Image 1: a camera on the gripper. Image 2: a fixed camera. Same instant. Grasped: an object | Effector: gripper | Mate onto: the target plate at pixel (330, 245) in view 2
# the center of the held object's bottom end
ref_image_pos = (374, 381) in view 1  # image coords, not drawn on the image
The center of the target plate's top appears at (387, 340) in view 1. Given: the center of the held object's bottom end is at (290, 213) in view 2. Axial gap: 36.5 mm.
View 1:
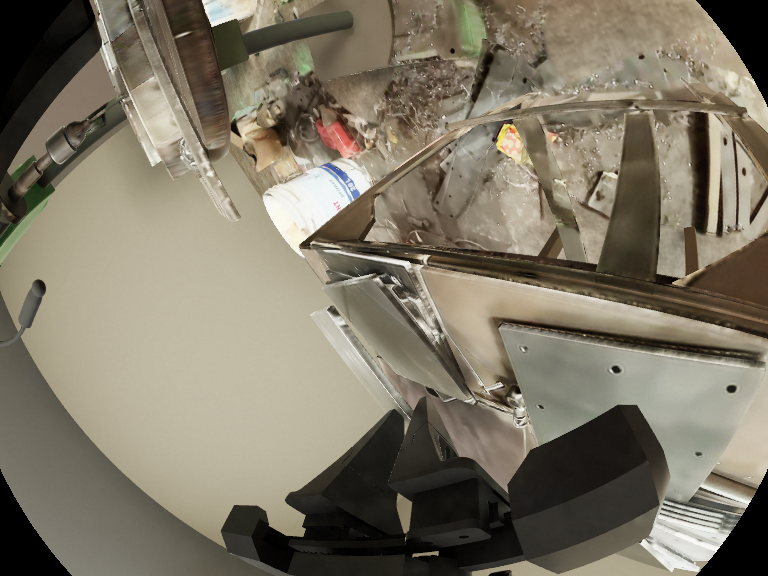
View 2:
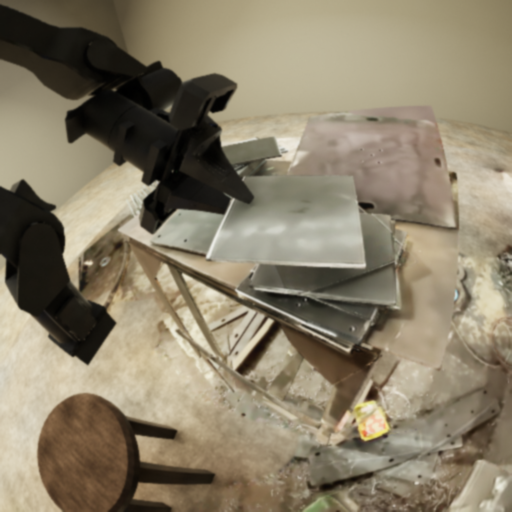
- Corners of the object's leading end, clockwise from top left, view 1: (313, 312), (333, 304), (465, 472), (393, 416)
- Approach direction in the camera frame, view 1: [0.67, -0.64, 0.37]
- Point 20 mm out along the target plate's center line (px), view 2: (330, 228)
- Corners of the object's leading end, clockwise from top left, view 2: (241, 179), (352, 178), (365, 268), (206, 261)
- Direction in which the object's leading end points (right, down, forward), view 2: [0.16, 0.67, 0.73]
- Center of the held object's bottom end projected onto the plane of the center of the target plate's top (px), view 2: (295, 243)
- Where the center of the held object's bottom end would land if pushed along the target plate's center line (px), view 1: (408, 344)

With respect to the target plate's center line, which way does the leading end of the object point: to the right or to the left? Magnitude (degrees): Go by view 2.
Left, 3°

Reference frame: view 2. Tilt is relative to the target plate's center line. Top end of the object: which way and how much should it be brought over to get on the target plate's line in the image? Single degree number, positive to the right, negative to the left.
-3°

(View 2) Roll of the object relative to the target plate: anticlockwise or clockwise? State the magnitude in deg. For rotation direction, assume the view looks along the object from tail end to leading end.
Anticlockwise, 7°

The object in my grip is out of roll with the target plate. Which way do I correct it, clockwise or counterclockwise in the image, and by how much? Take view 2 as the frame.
Clockwise, by 7°.

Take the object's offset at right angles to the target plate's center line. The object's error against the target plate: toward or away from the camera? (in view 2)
Away

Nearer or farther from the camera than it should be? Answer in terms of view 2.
farther

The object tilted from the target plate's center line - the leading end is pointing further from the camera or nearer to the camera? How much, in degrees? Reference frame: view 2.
Further, 6°

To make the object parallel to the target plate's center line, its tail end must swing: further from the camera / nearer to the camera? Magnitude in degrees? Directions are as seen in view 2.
Further, 6°
